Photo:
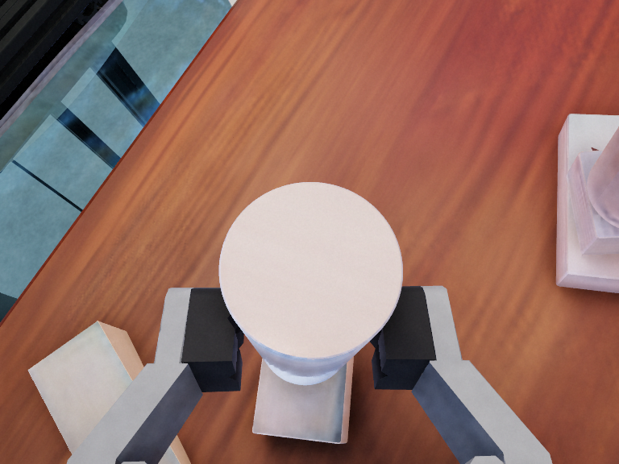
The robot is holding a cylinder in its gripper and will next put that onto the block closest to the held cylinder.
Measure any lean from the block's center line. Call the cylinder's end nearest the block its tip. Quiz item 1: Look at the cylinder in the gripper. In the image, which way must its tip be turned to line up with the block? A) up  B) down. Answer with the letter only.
B

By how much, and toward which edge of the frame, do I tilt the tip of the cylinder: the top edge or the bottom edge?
3° toward the bottom edge

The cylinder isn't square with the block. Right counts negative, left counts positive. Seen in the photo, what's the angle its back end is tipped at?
-12°

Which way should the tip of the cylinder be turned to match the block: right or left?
Right

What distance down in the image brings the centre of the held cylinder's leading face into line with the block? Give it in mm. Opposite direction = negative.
0.5

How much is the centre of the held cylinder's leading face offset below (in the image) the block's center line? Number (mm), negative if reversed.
-0.5

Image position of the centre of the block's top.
[306, 341]

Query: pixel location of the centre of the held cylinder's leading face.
[305, 338]

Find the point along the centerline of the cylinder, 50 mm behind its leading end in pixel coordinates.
[307, 309]

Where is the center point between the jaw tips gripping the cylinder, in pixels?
[307, 293]

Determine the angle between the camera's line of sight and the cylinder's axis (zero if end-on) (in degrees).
7°

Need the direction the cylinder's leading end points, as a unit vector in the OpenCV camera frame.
[-0.02, 0.34, 0.94]

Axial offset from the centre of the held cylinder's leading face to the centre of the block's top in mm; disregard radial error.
3.7 mm

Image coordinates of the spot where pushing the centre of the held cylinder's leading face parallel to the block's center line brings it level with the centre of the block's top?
[307, 339]
